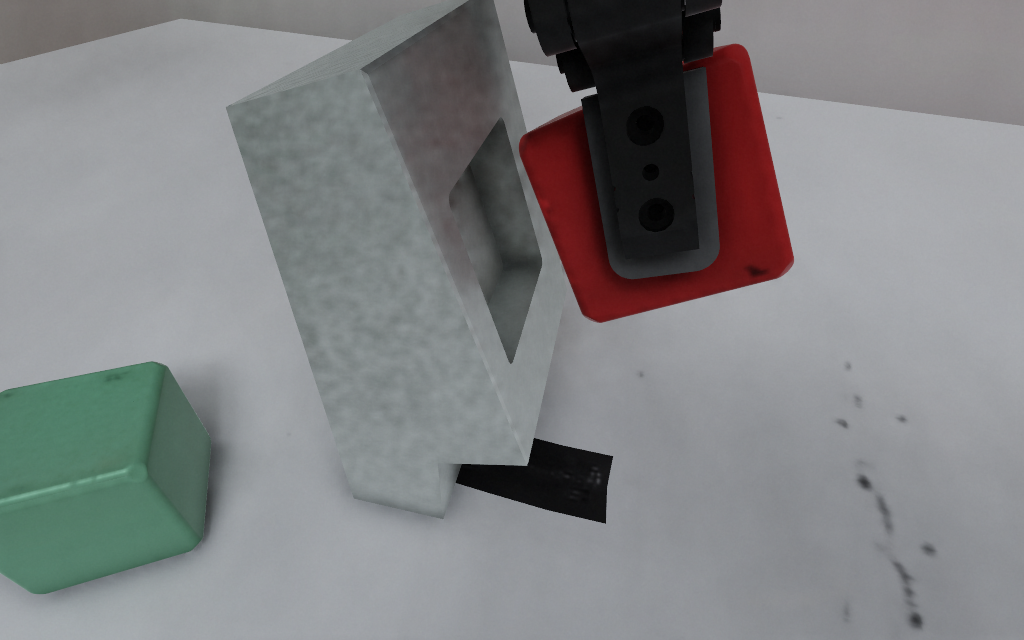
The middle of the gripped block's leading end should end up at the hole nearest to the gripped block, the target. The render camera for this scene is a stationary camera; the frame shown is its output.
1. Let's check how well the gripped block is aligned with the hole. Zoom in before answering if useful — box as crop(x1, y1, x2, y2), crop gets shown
crop(310, 60, 780, 530)
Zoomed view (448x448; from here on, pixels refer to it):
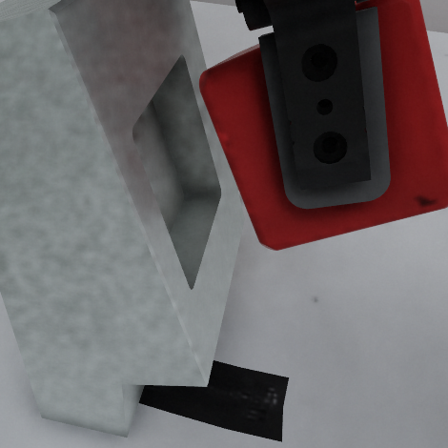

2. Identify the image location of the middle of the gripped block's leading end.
(245, 147)

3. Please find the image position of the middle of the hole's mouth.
(187, 169)

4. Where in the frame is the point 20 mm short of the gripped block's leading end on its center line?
(315, 122)

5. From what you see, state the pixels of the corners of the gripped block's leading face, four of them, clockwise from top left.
(191, 77), (232, 55), (281, 192), (262, 256)

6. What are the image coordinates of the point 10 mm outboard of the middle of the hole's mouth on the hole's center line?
(219, 165)

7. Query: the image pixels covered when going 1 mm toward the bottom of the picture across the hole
3.4

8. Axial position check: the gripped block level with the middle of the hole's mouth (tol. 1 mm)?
no

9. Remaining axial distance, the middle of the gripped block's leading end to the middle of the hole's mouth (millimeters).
18.5 mm

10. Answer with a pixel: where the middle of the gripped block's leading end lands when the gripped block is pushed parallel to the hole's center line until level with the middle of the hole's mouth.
(185, 155)

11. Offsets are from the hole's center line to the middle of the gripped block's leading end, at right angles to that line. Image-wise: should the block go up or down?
Down

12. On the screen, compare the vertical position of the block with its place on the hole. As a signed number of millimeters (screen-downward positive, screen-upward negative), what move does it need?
+4.0 mm

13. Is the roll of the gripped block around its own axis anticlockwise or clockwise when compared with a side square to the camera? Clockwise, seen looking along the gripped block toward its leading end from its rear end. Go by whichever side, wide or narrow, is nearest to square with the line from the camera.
anticlockwise

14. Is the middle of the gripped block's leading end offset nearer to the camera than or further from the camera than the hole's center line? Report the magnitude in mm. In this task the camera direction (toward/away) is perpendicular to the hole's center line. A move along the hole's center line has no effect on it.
0.3 mm nearer

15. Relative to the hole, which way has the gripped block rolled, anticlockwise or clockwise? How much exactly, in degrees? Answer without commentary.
13° clockwise

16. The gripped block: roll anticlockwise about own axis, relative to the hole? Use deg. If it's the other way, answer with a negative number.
-13

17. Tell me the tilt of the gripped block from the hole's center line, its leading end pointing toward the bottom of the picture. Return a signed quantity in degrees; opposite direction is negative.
+11

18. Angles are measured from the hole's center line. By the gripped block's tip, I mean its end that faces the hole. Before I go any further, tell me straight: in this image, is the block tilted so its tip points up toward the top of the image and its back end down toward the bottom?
No

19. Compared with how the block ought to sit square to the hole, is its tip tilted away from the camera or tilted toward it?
Away from the camera
